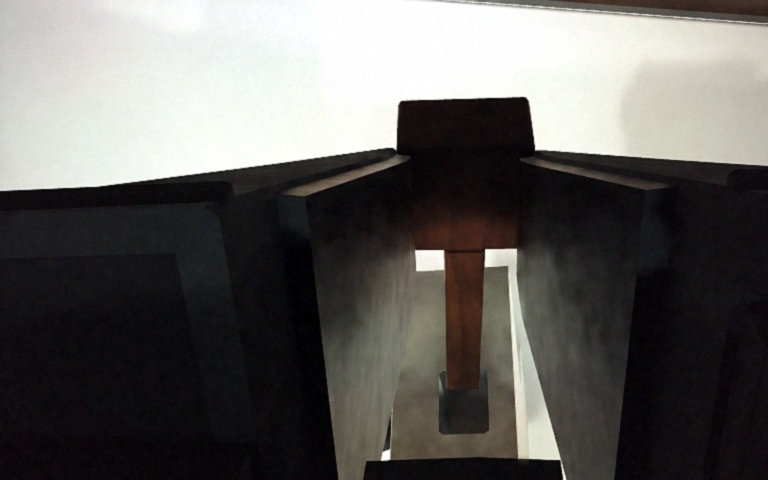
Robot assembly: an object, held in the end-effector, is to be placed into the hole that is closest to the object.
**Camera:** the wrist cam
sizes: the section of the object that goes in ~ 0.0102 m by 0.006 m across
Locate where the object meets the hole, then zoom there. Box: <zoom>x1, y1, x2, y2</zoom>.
<zoom>350, 140, 690, 480</zoom>
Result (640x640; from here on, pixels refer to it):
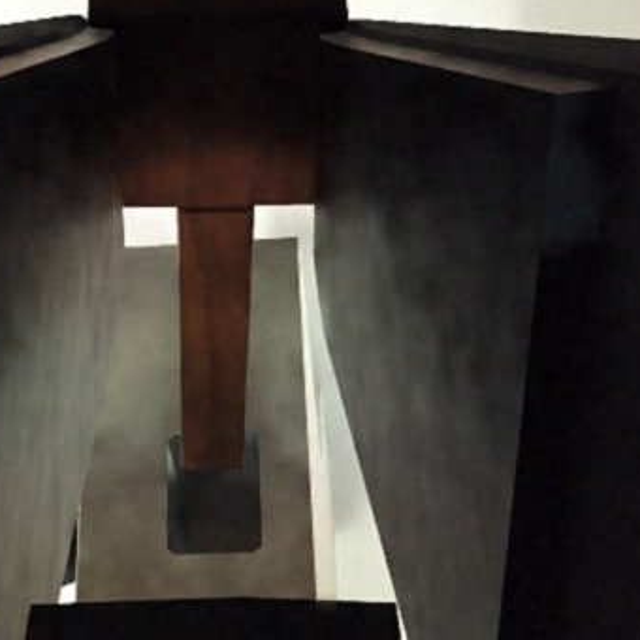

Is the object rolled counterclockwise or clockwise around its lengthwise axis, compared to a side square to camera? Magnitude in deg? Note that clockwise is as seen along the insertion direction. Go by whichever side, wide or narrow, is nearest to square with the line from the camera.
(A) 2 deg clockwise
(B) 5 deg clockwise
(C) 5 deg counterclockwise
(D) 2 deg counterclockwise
D

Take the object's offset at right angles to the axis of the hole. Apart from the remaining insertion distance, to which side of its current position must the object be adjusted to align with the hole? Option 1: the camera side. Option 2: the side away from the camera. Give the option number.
2

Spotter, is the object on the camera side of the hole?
Yes
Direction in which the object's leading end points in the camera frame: [0.06, 0.69, 0.72]

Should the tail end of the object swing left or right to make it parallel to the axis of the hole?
Left

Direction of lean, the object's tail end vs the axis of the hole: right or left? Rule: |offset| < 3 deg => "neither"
Right
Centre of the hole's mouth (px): (213, 492)
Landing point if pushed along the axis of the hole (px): (227, 524)
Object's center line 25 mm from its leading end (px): (213, 282)

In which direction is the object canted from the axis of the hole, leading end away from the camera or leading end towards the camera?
Towards

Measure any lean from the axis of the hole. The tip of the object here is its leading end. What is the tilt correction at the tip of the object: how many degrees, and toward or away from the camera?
5° away from the camera
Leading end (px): (212, 448)
